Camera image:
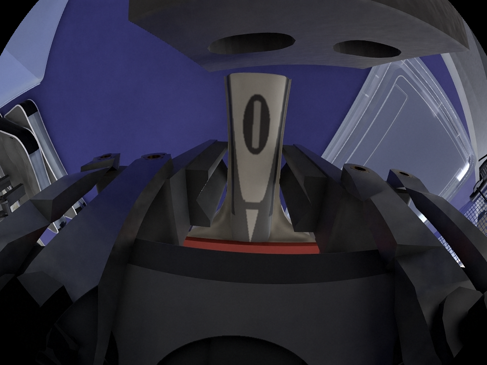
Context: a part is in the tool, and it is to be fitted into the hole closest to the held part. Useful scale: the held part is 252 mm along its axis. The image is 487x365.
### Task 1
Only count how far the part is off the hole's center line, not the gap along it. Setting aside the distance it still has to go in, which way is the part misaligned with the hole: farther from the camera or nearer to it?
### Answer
Farther
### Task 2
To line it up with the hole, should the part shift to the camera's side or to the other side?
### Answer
the camera's side
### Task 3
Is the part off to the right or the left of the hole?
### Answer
It's off to the right.
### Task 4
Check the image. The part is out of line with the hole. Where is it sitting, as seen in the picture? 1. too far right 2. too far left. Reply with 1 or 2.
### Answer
1
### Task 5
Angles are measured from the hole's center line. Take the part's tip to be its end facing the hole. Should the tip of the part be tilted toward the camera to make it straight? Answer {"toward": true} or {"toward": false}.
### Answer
{"toward": true}
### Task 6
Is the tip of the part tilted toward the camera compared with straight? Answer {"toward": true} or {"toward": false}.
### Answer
{"toward": false}
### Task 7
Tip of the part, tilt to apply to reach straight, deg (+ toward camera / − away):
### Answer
1.9°
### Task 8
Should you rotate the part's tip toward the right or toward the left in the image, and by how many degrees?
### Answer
Toward the left, 7.6°
